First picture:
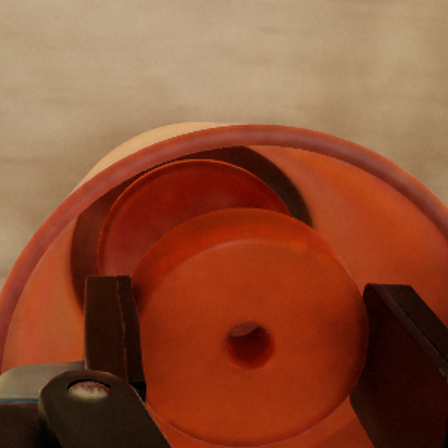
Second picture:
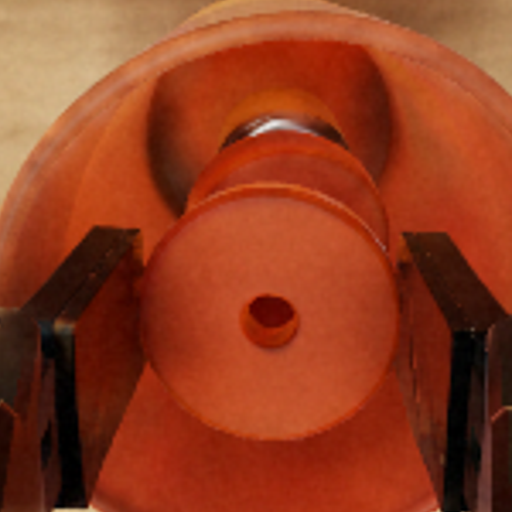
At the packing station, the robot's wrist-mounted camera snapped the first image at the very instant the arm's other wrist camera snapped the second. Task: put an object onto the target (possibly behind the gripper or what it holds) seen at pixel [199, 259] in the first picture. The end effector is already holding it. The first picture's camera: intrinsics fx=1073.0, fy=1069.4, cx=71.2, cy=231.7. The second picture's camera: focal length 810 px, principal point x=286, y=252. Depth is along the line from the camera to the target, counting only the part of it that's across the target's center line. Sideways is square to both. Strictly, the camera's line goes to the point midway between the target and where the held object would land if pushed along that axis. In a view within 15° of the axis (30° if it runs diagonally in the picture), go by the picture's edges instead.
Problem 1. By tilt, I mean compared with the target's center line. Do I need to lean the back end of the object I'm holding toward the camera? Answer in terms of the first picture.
Yes.
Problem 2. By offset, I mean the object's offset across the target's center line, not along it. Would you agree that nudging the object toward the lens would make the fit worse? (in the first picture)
No
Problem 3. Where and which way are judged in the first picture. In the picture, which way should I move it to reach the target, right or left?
left
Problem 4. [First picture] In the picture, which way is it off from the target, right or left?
right
